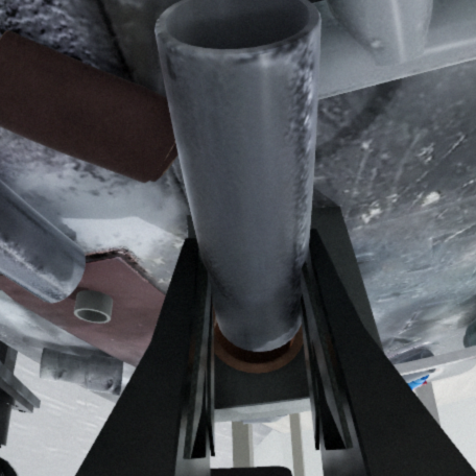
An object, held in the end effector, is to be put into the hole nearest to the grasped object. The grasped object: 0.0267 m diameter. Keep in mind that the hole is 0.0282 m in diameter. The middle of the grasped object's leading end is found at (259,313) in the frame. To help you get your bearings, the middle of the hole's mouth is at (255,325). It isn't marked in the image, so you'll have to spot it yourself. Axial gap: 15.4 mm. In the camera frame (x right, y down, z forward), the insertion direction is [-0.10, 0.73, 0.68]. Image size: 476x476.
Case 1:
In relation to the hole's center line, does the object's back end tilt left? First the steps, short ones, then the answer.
Leading end at (259,313)
50 mm back along its center line: (251,210)
If it were straight, that would be at (283,225)
The difference has a component of 35.1 px left
At about 4.5 px/mm, that's 35.1 / 4.5 = 7.8 mm
Its back end leans asin(7.8 / 50) = 9° that way, so its leading end points right
Answer: yes
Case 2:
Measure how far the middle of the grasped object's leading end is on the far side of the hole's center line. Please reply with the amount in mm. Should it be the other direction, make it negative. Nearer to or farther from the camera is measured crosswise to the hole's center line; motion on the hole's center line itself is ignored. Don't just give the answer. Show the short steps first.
Leading end at (259,313), hole at (255,325)
Gap along the axis ≈ 15.4 mm
Pushed straight in, it lands at (254,330)
Its miss has a component of 5.1 px closer to the camera
Scale that way ≈ 2.64 px/mm
Offset = 5.1 / 2.64 = 1.9 mm
Answer: -1.9
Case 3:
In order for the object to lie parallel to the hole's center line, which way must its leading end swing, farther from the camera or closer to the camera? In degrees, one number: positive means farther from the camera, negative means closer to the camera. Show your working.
Leading end at (259,313)
50 mm back along its center line: (251,210)
If it were straight, that would be at (283,225)
The difference has a component of 8.3 px farther from the camera
At about 3.63 px/mm, that's 8.3 / 3.63 = 2.3 mm
Its back end leans asin(2.3 / 50) = 3° that way, so its leading end points closer to the camera
Answer: 3
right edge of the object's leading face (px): (302,320)
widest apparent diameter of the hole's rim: 82 px
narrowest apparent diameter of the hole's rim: 74 px
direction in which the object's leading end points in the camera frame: [0.04, 0.78, 0.62]
